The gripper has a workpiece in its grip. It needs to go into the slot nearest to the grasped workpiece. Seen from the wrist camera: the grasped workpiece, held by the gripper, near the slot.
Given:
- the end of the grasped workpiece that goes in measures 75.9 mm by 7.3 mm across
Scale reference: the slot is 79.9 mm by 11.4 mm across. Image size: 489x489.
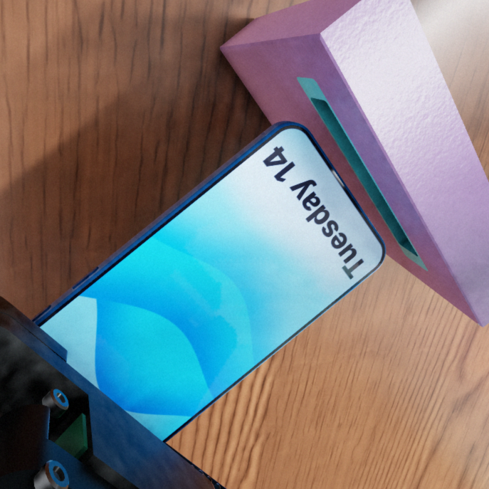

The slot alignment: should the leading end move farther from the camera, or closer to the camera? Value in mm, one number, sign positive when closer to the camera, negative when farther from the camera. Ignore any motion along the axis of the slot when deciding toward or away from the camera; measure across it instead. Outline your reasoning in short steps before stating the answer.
Leading end at (345, 187), slot at (367, 182)
Gap along the axis ≈ 6.4 mm
Pushed straight in, it lands at (358, 177)
Its miss has a component of 3.0 px farther from the camera
Scale that way ≈ 0.74 px/mm
Offset = 3.0 / 0.74 = 4.1 mm
Answer: 4.1
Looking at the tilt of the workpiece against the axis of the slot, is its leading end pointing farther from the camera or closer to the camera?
farther
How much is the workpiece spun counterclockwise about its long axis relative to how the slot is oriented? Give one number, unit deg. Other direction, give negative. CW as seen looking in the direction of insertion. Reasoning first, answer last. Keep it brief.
Across its leading end, its midline runs from (301, 120) to (384, 245)
Matched to the slot, that would run from (304, 121) to (380, 242)
So it's rolled about 5° counterclockwise
Answer: 5
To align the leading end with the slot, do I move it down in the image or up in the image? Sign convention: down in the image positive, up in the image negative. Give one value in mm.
3.9
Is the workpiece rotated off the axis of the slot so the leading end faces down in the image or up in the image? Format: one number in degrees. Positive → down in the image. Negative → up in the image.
-1
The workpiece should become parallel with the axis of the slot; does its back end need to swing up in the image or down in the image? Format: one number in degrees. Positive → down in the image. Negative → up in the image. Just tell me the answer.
-1
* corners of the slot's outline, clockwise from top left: (309, 97), (325, 100), (419, 257), (399, 244)
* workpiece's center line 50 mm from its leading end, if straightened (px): (246, 265)
